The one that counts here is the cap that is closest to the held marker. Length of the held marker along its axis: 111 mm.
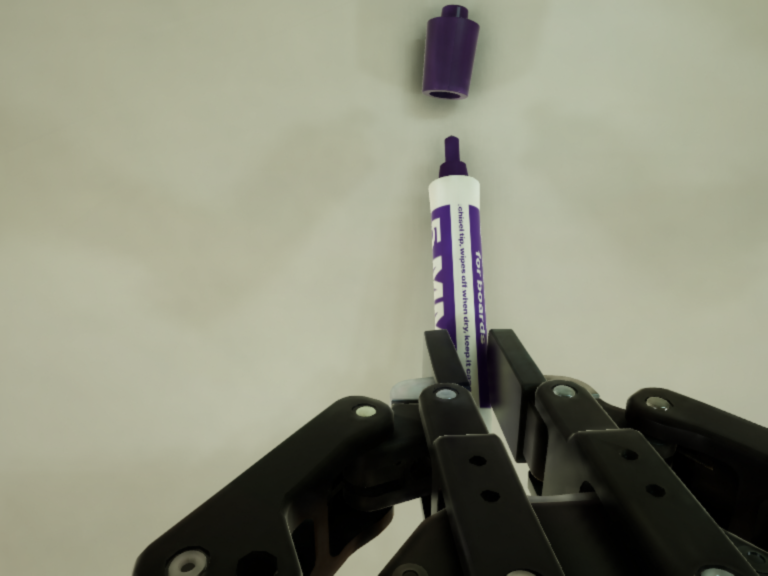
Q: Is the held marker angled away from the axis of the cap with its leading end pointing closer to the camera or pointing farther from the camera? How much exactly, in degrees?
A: Farther, 22°
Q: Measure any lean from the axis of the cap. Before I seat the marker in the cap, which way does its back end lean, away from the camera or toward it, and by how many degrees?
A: Toward the camera, by 22 degrees.
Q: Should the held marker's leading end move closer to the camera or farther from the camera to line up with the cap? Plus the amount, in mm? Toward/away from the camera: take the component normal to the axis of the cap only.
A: Farther, 7.6 mm
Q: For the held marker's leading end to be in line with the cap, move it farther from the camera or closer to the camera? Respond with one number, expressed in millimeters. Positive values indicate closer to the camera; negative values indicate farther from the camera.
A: -7.6
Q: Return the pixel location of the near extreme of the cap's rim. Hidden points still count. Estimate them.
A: x=445, y=91
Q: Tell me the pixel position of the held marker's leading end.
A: x=451, y=135
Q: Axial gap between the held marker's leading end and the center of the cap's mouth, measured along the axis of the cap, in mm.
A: 14.5 mm
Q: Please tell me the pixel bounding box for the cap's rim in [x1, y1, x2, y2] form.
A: [429, 91, 460, 98]
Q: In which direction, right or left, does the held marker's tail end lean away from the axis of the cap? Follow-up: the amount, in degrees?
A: Right, 9°
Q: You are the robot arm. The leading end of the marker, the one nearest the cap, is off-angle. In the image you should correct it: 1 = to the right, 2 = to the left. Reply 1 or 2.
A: 1
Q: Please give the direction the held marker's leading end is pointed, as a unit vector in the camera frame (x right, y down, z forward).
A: [-0.01, -0.97, 0.25]
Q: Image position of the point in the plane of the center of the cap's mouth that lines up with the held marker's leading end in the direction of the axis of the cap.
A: x=456, y=91
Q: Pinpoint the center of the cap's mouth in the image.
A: x=444, y=95
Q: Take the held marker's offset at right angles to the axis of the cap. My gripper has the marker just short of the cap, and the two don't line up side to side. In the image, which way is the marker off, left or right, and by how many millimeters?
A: Right, 4.0 mm
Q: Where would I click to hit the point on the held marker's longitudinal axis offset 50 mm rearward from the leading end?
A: x=458, y=273
